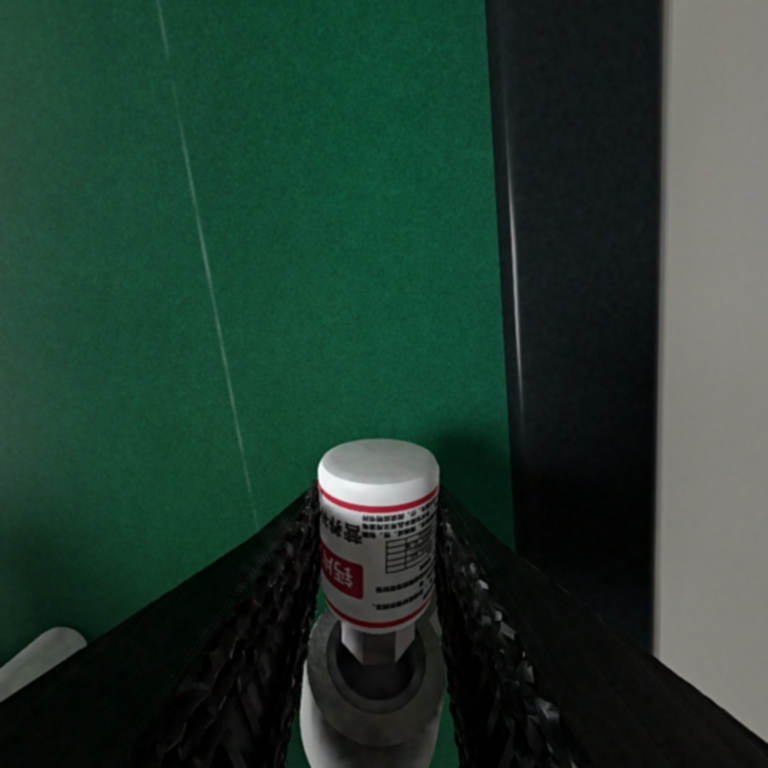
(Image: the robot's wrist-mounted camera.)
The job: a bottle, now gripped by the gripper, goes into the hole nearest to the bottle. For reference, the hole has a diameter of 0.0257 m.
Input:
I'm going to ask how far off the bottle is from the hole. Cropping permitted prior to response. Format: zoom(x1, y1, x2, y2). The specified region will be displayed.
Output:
zoom(160, 318, 610, 768)
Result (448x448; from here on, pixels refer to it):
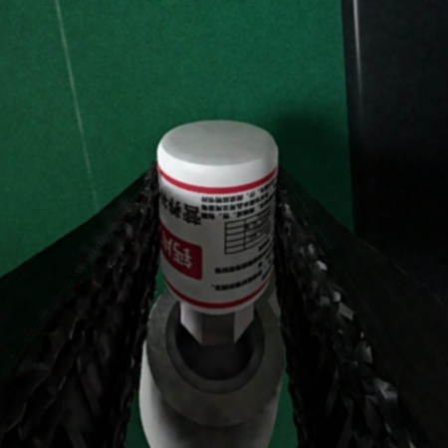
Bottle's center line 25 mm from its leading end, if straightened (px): (225, 238)
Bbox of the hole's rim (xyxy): [174, 290, 255, 380]

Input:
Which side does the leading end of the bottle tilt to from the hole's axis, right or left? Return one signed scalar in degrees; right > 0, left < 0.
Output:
+6
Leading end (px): (217, 305)
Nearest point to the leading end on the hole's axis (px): (216, 319)

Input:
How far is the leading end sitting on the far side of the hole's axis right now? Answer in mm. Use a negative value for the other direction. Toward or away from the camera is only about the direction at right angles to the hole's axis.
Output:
+4

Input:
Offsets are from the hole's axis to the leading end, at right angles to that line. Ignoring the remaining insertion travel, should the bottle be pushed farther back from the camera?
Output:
No.
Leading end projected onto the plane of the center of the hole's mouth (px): (215, 314)
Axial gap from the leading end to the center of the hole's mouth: 3 mm
